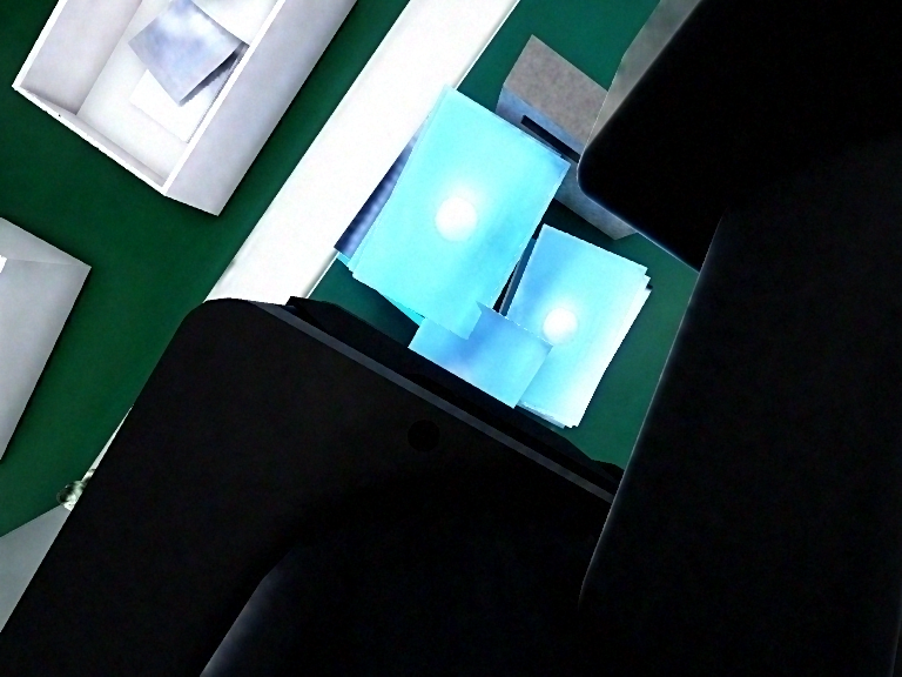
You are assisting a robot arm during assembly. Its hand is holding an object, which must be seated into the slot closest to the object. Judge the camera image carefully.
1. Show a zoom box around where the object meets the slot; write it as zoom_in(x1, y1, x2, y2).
zoom_in(420, 40, 780, 400)
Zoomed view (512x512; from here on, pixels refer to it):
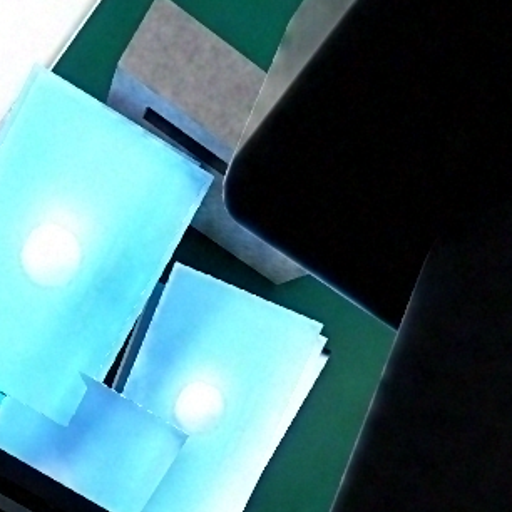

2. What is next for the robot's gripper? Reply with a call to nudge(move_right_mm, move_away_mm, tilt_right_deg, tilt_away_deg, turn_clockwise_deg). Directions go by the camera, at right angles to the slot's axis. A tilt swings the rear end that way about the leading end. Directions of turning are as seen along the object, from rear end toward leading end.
nudge(-5.7, -1.7, -1, -2, 1)
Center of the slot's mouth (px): (228, 172)
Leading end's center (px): (113, 390)
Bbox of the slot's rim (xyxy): [141, 105, 315, 233]
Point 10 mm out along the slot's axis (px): (210, 202)
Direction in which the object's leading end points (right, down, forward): [0.50, -0.86, -0.12]
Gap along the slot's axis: 73 mm
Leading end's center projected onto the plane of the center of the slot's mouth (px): (243, 184)
